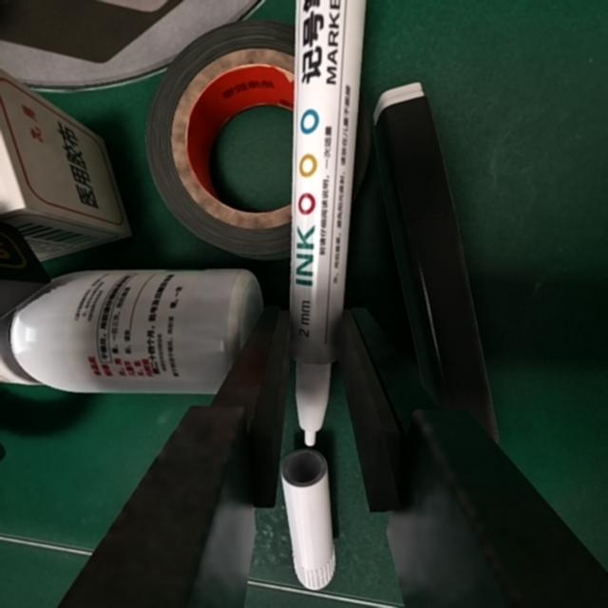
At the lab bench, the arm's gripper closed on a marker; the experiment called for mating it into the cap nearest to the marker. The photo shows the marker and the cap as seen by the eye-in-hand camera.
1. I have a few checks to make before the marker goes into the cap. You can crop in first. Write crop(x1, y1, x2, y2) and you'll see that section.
crop(250, 360, 410, 520)
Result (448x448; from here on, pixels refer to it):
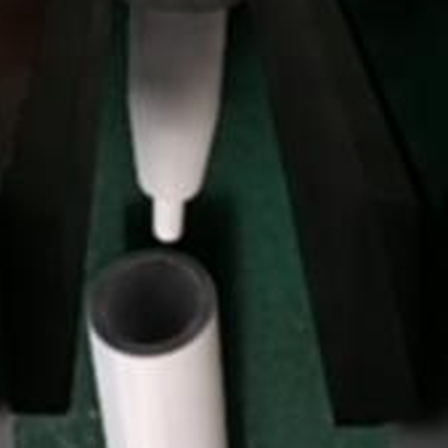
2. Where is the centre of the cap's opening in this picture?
(151, 298)
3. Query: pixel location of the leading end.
(167, 237)
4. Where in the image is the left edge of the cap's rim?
(101, 305)
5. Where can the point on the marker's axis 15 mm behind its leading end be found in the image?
(172, 125)
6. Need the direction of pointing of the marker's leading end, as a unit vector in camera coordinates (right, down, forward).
[-0.03, 0.97, 0.25]
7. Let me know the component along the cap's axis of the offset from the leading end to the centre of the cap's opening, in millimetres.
4.6 mm
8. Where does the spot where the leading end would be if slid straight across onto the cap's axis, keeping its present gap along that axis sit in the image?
(147, 263)
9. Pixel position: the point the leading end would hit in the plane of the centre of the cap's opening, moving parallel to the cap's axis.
(170, 271)
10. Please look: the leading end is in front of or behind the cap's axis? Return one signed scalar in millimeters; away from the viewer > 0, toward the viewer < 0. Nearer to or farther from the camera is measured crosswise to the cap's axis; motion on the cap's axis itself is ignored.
3.3
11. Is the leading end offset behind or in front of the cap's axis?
Behind
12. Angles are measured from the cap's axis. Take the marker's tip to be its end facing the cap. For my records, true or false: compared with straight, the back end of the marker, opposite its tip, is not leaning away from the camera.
True
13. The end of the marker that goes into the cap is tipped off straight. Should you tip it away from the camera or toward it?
toward
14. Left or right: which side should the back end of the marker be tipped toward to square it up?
Left
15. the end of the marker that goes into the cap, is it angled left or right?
left
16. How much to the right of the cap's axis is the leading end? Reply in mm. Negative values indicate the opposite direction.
2.6
